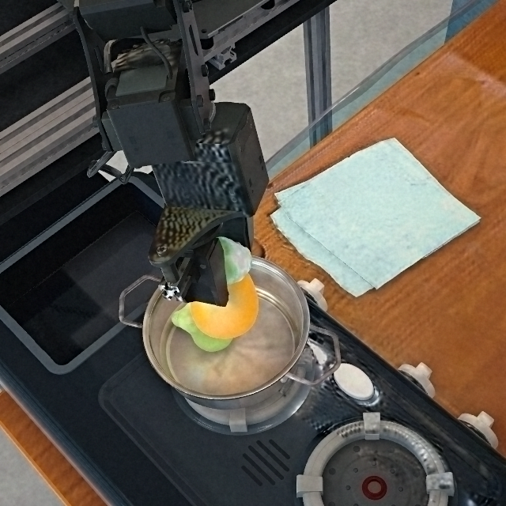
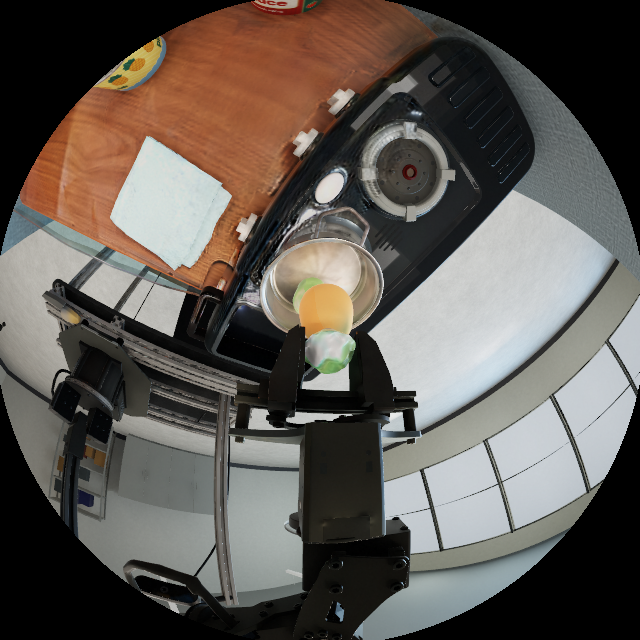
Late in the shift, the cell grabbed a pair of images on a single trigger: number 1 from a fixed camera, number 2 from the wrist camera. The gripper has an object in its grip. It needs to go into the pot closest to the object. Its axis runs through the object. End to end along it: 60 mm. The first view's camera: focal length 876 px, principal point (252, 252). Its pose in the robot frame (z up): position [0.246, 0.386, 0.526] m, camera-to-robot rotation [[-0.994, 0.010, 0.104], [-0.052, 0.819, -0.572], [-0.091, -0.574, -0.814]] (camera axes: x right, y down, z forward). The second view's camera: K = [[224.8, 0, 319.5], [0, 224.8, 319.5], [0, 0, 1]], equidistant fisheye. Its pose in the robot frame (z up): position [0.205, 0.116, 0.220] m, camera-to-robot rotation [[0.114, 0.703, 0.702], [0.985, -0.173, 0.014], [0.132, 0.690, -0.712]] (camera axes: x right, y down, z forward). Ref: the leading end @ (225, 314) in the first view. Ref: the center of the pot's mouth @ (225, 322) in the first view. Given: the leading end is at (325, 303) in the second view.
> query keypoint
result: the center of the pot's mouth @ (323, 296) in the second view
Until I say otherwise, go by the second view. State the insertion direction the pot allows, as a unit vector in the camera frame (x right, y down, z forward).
[-0.13, -0.69, 0.71]

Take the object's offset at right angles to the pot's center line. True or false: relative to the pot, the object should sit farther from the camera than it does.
True

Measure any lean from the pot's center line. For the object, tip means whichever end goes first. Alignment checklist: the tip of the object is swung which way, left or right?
right

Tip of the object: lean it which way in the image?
Left

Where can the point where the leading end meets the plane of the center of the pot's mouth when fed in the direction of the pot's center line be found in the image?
(323, 295)

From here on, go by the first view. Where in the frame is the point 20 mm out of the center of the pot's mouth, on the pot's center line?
(221, 304)

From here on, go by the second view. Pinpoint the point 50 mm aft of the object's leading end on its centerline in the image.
(328, 353)

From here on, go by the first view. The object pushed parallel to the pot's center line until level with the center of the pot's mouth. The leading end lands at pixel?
(226, 322)

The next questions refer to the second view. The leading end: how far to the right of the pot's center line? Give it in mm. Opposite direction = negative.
0

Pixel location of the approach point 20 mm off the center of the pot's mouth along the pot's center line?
(327, 313)

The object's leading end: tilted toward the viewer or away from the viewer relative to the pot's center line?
Away

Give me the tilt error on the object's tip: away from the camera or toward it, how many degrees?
Away from the camera, 4.8°
